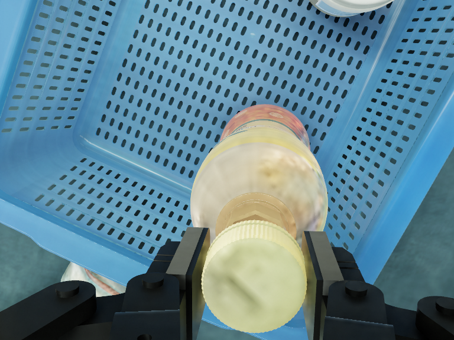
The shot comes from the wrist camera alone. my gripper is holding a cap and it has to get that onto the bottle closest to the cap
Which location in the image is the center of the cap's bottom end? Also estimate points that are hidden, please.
(254, 267)

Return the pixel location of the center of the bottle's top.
(254, 243)

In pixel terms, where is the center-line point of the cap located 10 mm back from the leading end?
(254, 281)

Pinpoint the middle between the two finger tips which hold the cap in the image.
(254, 266)

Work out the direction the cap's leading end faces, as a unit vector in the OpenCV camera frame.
[0.07, -0.20, 0.98]

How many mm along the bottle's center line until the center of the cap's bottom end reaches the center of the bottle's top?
30.3 mm

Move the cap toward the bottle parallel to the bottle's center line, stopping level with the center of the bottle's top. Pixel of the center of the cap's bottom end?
(256, 233)

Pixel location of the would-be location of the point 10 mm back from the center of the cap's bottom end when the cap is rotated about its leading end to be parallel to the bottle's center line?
(254, 281)

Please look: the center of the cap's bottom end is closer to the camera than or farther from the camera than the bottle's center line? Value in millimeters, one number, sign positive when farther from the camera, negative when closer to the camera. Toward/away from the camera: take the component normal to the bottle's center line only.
-3.9

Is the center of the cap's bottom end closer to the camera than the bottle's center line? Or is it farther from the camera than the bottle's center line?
Closer
